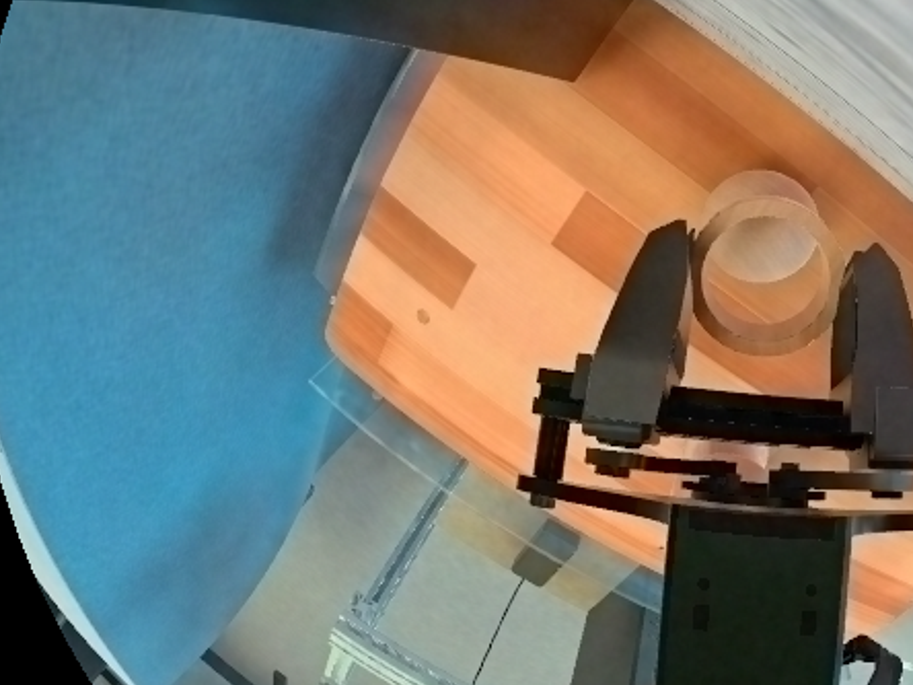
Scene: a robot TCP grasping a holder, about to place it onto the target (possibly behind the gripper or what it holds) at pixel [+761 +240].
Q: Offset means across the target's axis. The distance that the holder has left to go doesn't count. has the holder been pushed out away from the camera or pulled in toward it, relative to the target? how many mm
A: pushed out away from the camera, 1.3 mm
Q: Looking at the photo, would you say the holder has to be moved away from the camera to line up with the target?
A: No
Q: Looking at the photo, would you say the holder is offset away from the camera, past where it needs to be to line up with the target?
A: Yes
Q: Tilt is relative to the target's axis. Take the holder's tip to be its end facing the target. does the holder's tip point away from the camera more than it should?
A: yes
